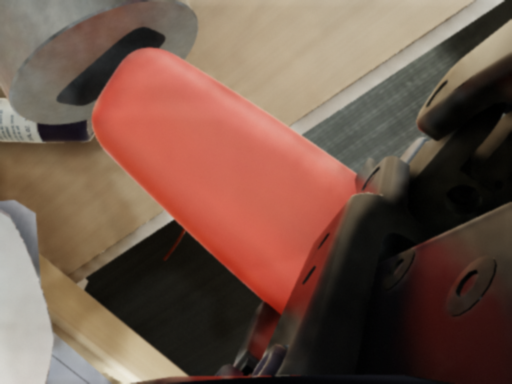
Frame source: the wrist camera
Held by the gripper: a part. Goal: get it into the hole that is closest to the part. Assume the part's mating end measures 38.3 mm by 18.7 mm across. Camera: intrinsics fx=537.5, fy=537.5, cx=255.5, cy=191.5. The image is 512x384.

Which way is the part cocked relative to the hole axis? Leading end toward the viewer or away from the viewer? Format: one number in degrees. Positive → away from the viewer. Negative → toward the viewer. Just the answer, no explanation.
+9
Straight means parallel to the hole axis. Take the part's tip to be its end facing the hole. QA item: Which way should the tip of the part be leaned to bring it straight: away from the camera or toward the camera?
The tip should be leaned 9° toward the camera.
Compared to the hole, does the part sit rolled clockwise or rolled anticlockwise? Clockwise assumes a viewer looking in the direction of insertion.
clockwise
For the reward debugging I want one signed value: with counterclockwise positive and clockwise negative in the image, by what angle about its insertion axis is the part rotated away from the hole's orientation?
-6°
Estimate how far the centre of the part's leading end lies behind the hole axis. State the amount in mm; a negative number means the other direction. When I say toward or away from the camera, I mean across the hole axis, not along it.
-2.9
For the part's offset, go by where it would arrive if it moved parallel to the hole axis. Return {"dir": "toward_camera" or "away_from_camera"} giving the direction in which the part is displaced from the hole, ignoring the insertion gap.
{"dir": "toward_camera"}
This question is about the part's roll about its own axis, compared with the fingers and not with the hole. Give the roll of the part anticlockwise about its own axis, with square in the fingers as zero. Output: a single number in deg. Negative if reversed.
-5
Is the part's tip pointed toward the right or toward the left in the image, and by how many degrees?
Toward the left, 20°
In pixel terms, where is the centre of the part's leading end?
(115, 82)
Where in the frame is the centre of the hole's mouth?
(111, 69)
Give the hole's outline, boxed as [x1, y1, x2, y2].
[47, 23, 172, 107]
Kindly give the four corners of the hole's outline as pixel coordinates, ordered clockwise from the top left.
(47, 101), (138, 23), (172, 38), (88, 107)
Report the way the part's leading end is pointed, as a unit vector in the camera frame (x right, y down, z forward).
[-0.76, -0.60, 0.23]
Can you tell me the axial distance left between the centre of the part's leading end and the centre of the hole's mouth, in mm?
6.1 mm
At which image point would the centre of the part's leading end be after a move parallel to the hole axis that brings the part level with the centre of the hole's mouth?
(106, 66)
